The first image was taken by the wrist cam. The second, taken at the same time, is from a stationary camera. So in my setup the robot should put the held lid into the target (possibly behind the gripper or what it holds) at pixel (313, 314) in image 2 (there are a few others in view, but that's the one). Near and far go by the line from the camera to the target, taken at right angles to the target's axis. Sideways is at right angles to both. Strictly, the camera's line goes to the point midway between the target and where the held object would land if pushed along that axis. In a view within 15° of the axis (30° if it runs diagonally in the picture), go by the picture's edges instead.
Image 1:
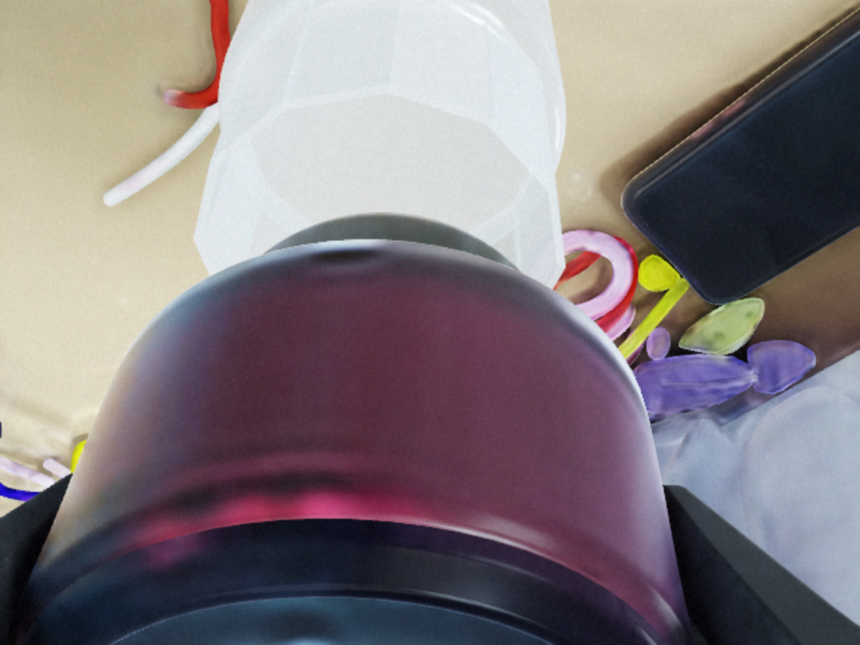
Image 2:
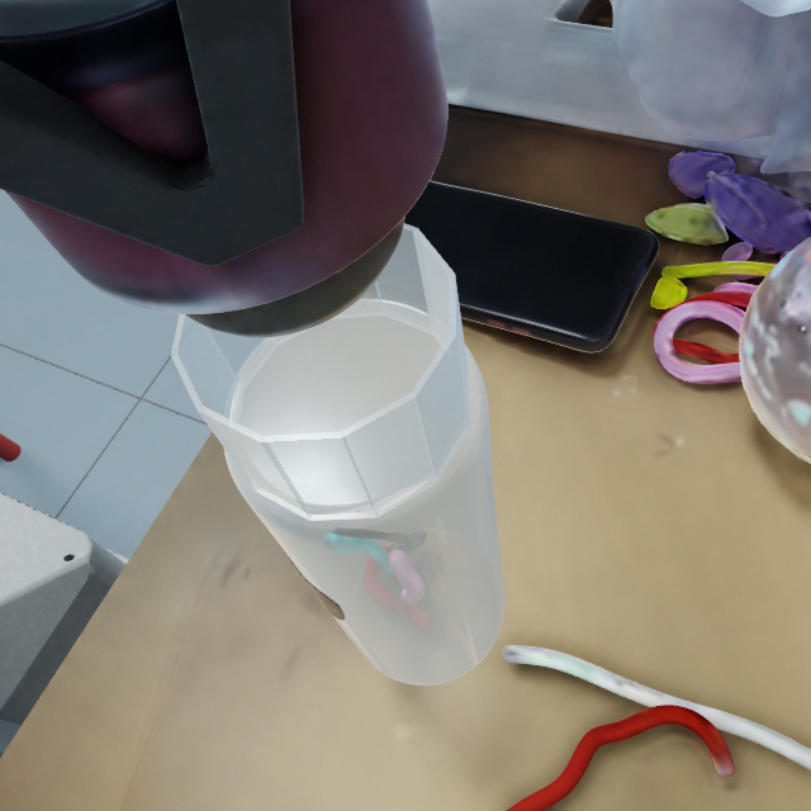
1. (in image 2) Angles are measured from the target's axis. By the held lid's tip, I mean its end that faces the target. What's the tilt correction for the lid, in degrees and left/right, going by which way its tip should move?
3.7° left

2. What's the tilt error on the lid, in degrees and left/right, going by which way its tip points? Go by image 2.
3.7° right

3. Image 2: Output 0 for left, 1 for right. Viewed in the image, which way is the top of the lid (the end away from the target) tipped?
0

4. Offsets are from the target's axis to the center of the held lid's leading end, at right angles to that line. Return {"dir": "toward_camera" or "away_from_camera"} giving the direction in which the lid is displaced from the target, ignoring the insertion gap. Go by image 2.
{"dir": "away_from_camera"}

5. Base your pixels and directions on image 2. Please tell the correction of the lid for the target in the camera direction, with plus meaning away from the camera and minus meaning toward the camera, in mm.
-3 mm

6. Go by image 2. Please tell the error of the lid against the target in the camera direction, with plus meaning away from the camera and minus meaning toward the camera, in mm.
+3 mm
